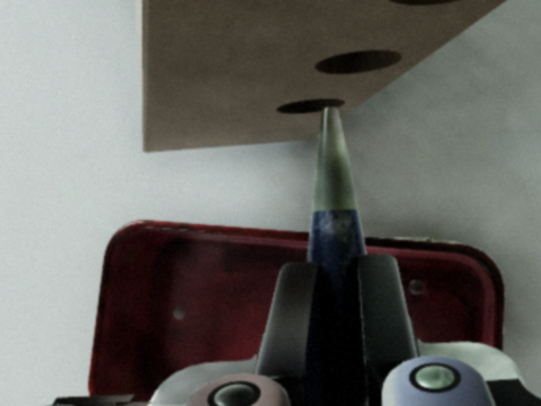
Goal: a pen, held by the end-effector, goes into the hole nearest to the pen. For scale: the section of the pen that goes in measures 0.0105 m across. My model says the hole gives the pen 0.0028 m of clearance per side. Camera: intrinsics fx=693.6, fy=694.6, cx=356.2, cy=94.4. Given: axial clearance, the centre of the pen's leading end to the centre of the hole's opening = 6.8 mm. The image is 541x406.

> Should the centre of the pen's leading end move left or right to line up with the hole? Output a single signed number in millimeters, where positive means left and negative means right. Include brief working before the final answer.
Leading end at (329, 108), hole at (358, 62)
Gap along the axis ≈ 6.8 mm
Pushed straight in, it lands at (325, 72)
Its miss has a component of 33.8 px left
Scale that way ≈ 5.42 px/mm
Offset = 33.8 / 5.42 = 6.2 mm
=> -6.2

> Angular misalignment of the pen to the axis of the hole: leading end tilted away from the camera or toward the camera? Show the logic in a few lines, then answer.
If it were straight, the pen would be seen about 80° from end-on
It's seen about 78° from end-on
Its tail end leans 80 - 78 = 2° toward the camera, so its leading end points away from the camera
=> Away

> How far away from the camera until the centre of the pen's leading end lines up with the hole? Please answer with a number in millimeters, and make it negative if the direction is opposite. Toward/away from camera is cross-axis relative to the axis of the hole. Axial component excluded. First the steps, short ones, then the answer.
Leading end at (329, 108), hole at (358, 62)
Gap along the axis ≈ 6.8 mm
Pushed straight in, it lands at (325, 72)
Its miss has a component of 5.7 px away from the camera
Scale that way ≈ 1.28 px/mm
Offset = 5.7 / 1.28 = 4.5 mm
=> -4.5
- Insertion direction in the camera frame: [-0.12, -0.97, 0.19]
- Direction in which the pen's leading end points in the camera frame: [-0.06, -0.97, 0.23]
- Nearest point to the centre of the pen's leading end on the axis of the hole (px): (363, 99)
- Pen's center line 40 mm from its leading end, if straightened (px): (355, 332)
